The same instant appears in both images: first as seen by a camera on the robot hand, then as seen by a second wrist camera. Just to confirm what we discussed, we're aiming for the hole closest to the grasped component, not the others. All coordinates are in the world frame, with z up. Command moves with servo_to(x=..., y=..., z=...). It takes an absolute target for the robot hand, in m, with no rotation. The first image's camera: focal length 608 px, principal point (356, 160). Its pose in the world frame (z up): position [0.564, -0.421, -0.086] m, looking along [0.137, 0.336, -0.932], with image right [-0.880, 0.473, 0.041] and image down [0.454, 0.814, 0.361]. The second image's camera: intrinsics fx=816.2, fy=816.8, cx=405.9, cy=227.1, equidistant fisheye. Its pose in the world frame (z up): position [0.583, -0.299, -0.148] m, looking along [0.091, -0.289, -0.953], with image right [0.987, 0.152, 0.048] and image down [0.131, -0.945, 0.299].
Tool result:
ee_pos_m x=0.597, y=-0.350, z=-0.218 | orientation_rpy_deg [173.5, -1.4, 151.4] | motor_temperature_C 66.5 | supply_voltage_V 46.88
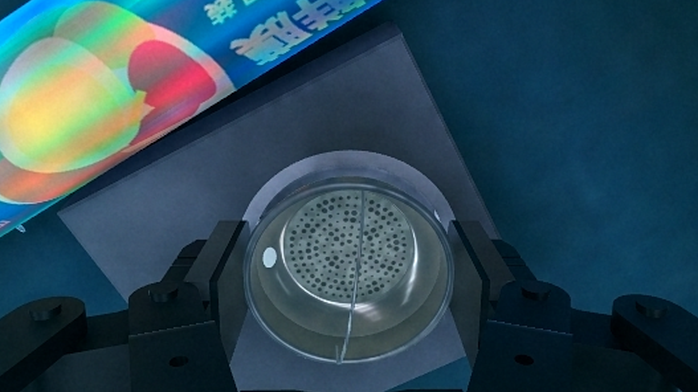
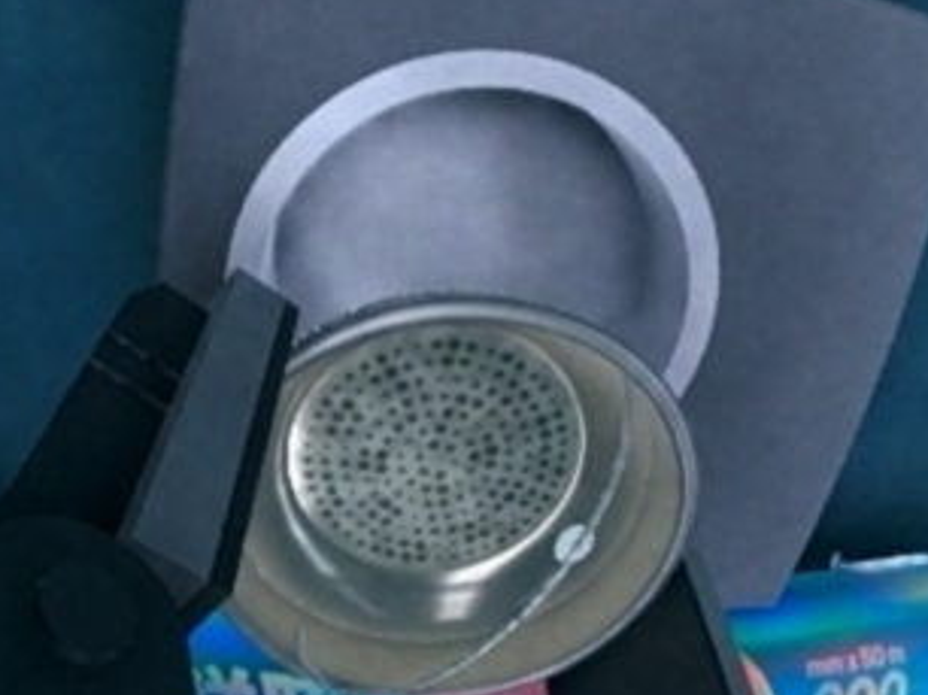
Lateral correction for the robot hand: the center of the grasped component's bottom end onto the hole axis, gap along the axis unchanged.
servo_to(x=0.602, y=-0.339, z=-0.218)
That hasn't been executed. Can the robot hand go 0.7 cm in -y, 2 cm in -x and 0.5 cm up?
servo_to(x=0.577, y=-0.357, z=-0.213)
